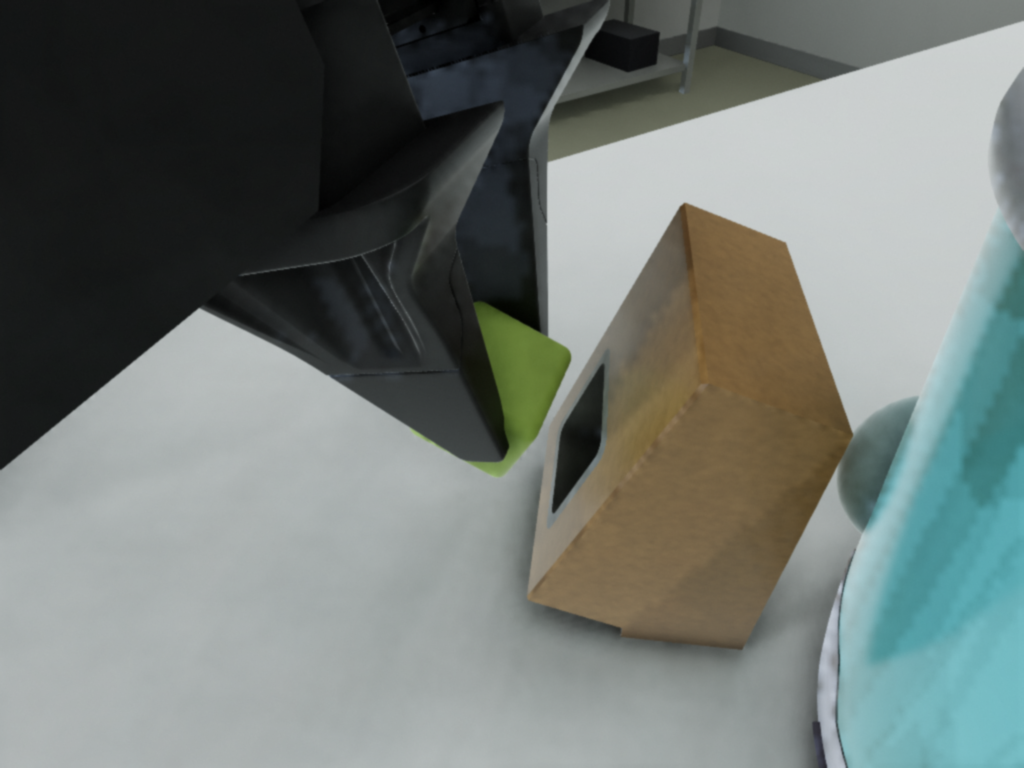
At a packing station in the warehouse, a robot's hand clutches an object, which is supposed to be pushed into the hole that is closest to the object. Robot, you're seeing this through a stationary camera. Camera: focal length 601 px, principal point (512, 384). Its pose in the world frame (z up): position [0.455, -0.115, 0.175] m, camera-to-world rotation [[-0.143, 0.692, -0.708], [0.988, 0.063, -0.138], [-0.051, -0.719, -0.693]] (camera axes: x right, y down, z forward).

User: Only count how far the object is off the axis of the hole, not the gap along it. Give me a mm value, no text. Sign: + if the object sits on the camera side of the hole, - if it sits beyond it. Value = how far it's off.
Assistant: -1.5
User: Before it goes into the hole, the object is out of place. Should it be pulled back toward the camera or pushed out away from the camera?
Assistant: Pulled back
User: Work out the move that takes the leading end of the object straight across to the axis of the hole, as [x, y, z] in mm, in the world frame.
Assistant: [2.1, 0.1, 0.2]
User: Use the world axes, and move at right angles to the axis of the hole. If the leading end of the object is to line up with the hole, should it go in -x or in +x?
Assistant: +x
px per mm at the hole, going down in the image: 4.3
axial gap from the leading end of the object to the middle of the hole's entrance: 10.0 mm
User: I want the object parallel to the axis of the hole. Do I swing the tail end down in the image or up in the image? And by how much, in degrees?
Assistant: down, 10 degrees
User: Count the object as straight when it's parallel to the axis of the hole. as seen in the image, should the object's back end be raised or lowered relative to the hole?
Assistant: it should be lowered.
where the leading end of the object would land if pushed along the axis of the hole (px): (578, 431)
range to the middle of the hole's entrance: 14.1 cm
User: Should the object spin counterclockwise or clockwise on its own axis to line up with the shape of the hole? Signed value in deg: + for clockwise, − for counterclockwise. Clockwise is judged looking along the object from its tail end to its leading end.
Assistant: -13
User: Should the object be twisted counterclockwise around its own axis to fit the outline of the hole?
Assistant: yes
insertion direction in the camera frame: [0.94, 0.32, 0.12]
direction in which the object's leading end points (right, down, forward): [0.88, 0.48, 0.04]
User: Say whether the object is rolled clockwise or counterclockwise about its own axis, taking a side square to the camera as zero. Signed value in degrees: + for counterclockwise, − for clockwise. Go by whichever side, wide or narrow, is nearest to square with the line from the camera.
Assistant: +32
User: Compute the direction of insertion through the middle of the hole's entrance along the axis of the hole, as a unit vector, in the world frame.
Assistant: [0.00, 0.93, -0.37]
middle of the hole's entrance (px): (577, 438)
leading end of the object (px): (538, 418)
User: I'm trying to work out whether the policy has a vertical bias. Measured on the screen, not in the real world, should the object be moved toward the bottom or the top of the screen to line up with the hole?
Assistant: Bottom
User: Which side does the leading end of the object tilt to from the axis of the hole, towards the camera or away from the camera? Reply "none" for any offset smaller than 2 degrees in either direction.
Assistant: towards
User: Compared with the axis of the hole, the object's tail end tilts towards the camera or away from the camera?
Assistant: away
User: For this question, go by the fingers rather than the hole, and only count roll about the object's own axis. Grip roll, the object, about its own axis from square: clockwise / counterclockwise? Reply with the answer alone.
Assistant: clockwise
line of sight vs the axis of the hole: 75 degrees
